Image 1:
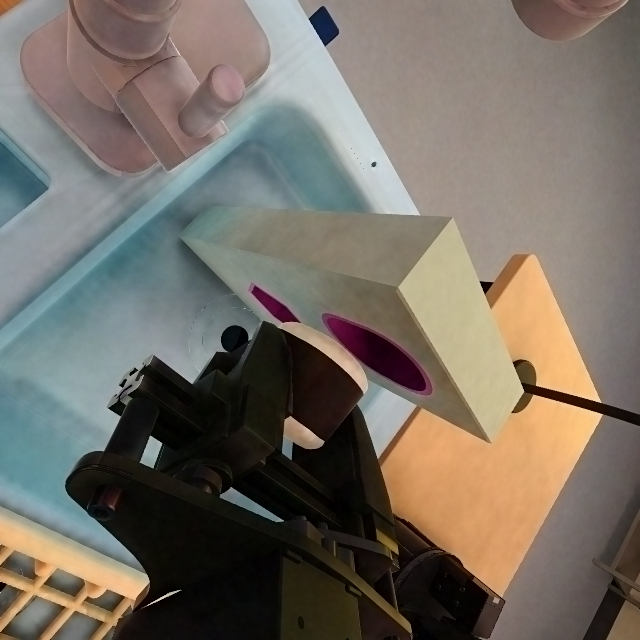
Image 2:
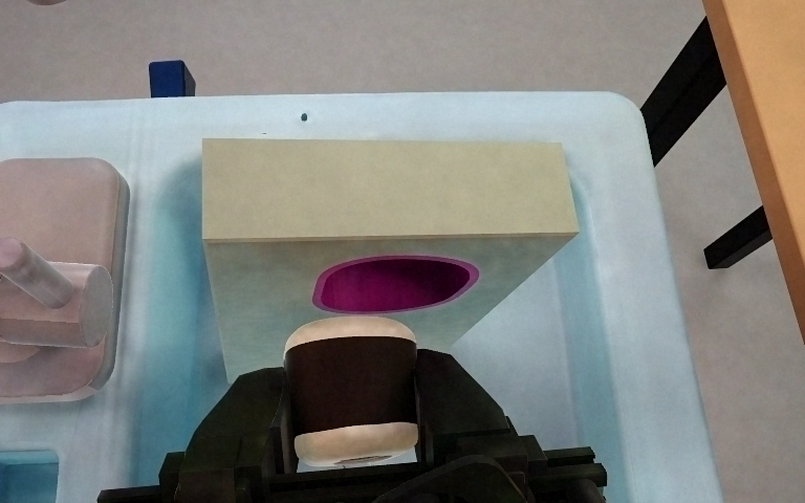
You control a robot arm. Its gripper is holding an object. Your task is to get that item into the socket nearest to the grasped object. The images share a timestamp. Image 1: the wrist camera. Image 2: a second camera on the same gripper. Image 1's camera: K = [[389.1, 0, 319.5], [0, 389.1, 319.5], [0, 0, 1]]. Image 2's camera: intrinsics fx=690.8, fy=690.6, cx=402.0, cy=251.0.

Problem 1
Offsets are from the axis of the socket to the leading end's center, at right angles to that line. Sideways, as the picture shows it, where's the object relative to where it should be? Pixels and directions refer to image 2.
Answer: Too far left
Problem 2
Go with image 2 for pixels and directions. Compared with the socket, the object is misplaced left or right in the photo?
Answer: Left
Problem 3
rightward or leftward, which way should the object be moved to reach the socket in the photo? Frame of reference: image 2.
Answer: rightward
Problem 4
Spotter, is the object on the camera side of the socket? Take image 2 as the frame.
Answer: No
